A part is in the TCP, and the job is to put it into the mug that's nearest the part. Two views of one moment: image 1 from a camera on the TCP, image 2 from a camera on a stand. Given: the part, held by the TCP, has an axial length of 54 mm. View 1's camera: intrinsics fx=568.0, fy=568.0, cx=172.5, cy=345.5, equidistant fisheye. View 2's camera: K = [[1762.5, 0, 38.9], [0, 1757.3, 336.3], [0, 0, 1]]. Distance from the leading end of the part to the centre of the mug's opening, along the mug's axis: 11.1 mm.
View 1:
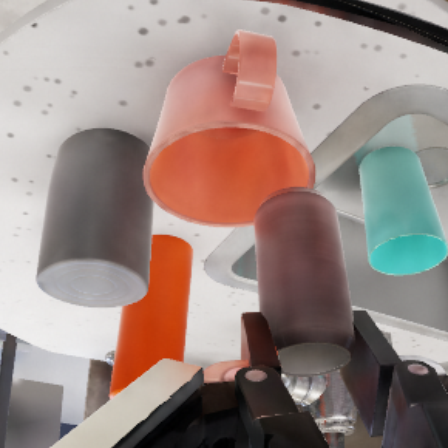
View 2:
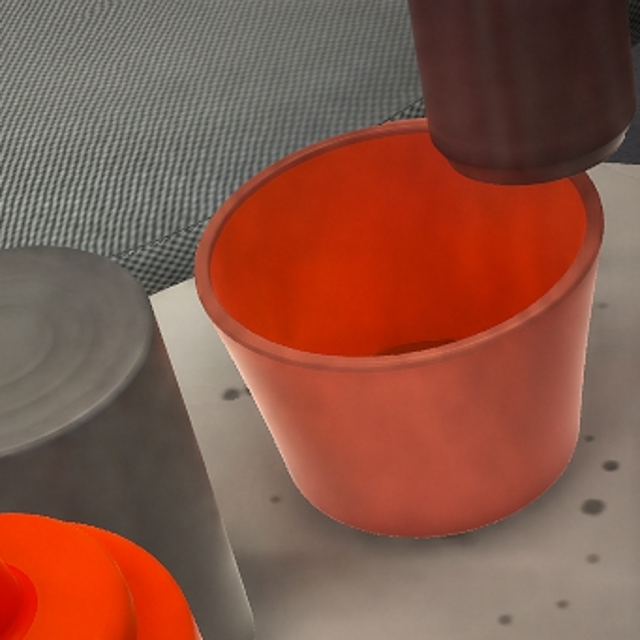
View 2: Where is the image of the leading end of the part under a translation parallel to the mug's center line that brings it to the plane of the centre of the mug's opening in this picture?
(542, 206)
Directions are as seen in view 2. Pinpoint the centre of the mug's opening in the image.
(391, 232)
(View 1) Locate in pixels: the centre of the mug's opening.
(229, 181)
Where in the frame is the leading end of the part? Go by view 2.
(534, 141)
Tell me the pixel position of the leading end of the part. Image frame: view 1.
(294, 210)
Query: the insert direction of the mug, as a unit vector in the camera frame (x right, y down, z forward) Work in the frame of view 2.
[0.27, 0.76, 0.59]
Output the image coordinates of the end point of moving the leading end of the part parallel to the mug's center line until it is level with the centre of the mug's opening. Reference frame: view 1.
(291, 183)
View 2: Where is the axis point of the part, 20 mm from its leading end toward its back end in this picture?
(517, 9)
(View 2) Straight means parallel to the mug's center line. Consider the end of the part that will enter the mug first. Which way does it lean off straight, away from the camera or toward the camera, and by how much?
Toward the camera, 5°
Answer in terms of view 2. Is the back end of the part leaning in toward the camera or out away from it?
away
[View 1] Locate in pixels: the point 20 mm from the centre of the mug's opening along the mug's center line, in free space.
(231, 231)
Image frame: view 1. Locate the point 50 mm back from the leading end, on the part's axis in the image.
(308, 347)
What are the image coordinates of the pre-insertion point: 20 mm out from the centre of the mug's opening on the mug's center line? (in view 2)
(369, 117)
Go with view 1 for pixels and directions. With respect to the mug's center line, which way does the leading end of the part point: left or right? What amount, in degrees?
Left, 1 degree
